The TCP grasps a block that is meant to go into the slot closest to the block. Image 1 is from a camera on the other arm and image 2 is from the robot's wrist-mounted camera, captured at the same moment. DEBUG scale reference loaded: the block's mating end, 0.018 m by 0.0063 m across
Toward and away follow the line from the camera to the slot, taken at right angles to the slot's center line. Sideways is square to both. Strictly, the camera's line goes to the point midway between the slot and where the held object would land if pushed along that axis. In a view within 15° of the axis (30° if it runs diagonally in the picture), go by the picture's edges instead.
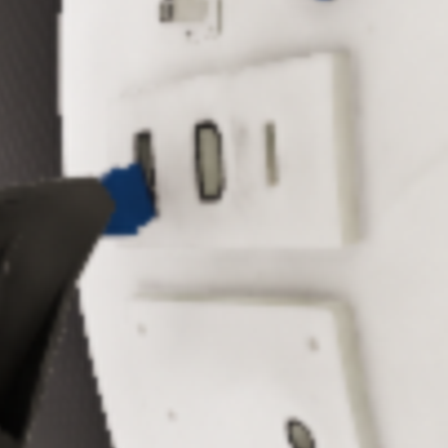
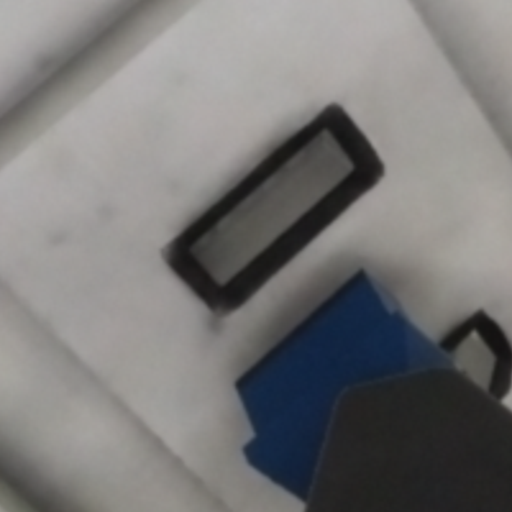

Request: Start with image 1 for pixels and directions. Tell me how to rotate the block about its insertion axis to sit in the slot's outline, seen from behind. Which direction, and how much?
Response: Clockwise, 9 degrees
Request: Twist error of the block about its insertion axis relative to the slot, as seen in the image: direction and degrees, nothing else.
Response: counterclockwise 9°
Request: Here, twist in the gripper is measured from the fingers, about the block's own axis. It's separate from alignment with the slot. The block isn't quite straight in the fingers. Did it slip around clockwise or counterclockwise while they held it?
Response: It slipped around counterclockwise, 8 degrees.
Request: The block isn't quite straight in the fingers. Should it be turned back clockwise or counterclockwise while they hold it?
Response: It should be turned back clockwise, 8 degrees.
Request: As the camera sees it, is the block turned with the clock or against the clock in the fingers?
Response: against
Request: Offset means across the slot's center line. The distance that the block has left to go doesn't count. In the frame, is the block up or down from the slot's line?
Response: It's down from the line in the frame.
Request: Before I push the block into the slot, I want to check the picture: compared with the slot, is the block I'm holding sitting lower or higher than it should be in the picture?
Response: lower
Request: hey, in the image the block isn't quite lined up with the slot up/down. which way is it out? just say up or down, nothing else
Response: down
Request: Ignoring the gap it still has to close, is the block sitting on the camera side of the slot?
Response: Yes
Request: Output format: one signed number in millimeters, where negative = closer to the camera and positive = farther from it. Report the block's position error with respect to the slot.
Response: -10.5
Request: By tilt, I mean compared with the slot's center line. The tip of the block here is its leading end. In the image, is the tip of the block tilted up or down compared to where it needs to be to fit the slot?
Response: up
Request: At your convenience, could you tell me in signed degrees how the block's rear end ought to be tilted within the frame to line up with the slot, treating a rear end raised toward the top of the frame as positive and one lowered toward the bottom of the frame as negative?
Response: +10°
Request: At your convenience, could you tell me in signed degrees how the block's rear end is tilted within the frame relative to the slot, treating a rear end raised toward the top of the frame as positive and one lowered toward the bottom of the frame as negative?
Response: -10°
